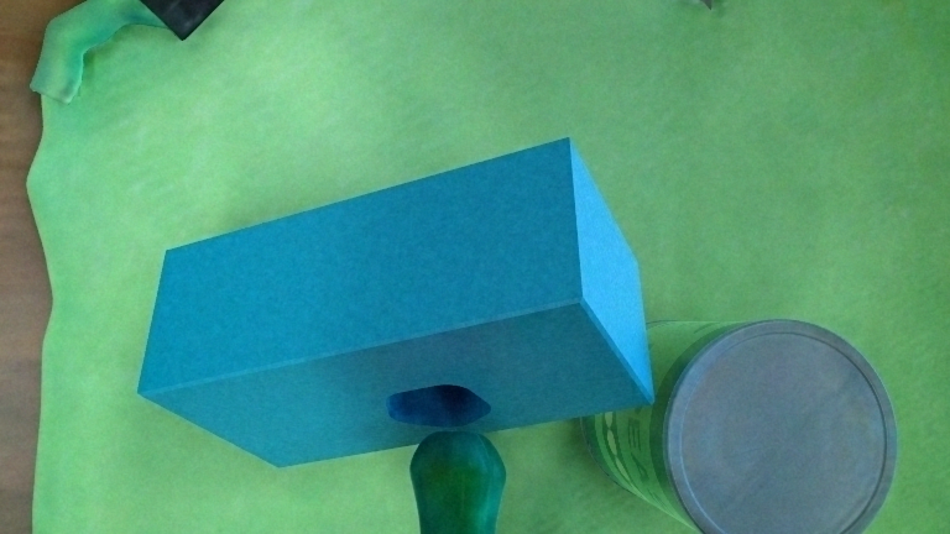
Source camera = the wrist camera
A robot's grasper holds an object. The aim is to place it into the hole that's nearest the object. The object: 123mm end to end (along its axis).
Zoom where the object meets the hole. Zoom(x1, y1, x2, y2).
zoom(330, 304, 560, 534)
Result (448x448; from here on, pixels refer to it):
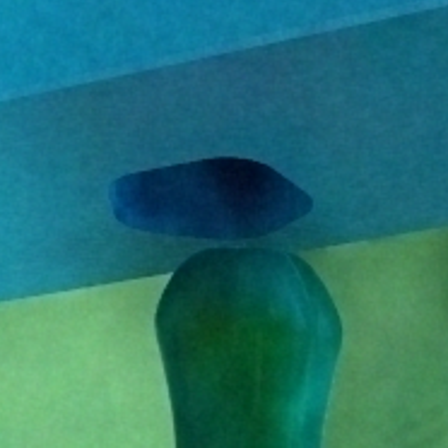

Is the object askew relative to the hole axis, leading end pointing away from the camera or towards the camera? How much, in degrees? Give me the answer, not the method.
12° towards

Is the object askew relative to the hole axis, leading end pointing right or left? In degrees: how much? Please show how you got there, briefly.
Leading end at (246, 249)
10 mm back along its center line: (245, 359)
If it were straight, that would be at (246, 354)
The difference has a component of 0.8 px left
At about 10.96 px/mm, that's 0.8 / 10.96 = 0.1 mm
Its rear end leans asin(0.1 / 10) = 1° that way, so its leading end points right
=> 1° right

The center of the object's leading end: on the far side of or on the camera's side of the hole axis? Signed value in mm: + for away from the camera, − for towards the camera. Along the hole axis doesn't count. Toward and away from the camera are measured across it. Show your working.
Leading end at (246, 249), hole at (210, 201)
Gap along the axis ≈ 2.1 mm
Pushed straight in, it lands at (246, 228)
Its miss has a component of 27.5 px away from the camera
Scale that way ≈ 4.15 px/mm
Offset = 27.5 / 4.15 = 6.6 mm
=> 6.6
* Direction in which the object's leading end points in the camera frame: [0.00, -0.94, 0.34]
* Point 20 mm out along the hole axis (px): (207, 420)
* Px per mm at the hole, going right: 11.0
